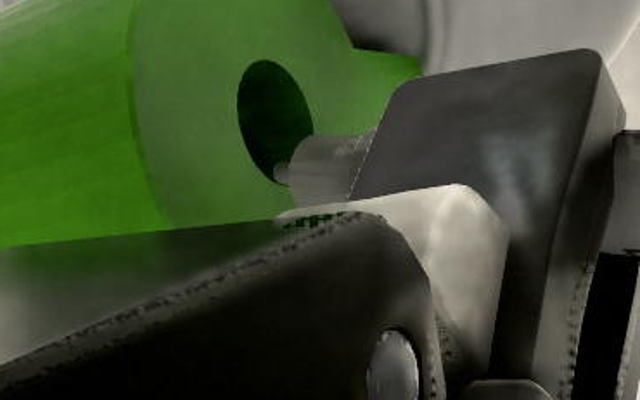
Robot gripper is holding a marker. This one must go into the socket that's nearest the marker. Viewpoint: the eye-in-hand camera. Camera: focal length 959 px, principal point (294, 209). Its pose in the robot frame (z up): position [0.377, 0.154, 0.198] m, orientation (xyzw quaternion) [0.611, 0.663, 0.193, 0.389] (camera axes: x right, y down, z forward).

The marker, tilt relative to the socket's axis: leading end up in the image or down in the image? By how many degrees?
11 degrees up
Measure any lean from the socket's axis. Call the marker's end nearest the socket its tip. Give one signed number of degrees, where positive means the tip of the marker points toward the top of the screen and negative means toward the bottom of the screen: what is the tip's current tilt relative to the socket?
11
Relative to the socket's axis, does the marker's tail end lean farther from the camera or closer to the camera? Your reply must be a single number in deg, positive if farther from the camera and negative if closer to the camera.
-11
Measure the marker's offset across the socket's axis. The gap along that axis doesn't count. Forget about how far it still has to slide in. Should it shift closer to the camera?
No
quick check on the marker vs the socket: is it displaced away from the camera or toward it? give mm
toward the camera, 8.0 mm
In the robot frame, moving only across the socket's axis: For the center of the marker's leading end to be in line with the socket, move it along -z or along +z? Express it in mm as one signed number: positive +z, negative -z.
-10.1
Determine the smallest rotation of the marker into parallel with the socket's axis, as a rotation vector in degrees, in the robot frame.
[-13, -8, 3]
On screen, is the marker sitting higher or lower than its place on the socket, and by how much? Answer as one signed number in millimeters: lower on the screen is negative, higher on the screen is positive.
-6.1 mm
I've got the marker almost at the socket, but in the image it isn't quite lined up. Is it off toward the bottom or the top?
bottom
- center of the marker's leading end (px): (275, 172)
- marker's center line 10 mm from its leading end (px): (337, 176)
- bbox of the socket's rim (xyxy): [237, 59, 314, 186]
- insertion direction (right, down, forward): [-0.81, 0.17, 0.56]
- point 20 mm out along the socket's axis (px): (409, 86)
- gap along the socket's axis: 3.3 mm
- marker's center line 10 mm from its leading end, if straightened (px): (343, 156)
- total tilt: 16 degrees
